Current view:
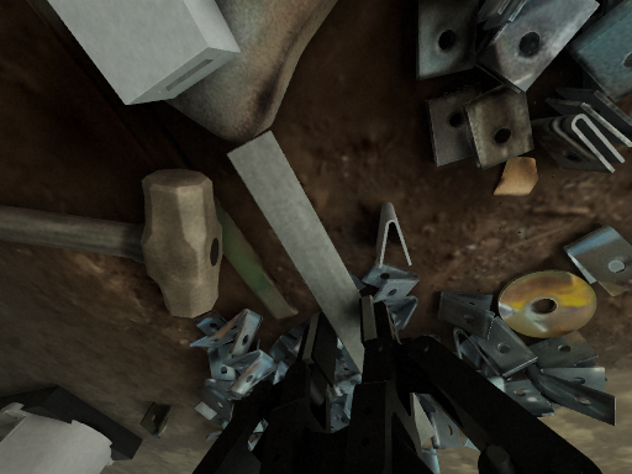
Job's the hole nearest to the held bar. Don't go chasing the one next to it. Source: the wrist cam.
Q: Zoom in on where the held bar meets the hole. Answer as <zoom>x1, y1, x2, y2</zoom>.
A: <zoom>0, 0, 370, 370</zoom>
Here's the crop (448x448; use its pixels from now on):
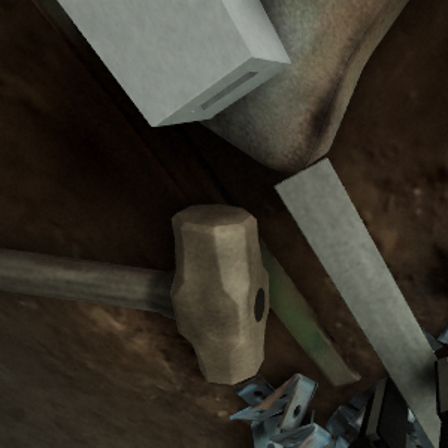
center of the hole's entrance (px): (223, 92)
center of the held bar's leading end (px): (300, 171)
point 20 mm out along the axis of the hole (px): (257, 147)
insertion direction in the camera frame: [-0.43, -0.79, -0.44]
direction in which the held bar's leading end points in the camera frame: [-0.47, -0.84, -0.28]
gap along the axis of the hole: 34.9 mm
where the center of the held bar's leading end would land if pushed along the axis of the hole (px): (247, 79)

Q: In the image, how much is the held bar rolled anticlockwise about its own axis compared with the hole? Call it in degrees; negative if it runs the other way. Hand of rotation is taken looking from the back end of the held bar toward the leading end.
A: -27

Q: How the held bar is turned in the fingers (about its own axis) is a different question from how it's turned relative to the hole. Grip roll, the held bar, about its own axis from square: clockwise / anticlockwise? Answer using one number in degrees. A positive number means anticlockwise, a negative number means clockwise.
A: -24

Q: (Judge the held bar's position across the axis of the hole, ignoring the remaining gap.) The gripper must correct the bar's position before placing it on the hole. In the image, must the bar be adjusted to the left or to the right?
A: To the left

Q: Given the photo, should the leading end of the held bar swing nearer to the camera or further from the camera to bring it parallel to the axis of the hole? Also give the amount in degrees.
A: nearer, 10°

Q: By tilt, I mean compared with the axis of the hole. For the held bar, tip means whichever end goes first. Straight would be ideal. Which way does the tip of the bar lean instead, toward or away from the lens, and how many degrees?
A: Away from the lens, 10°
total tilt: 10°
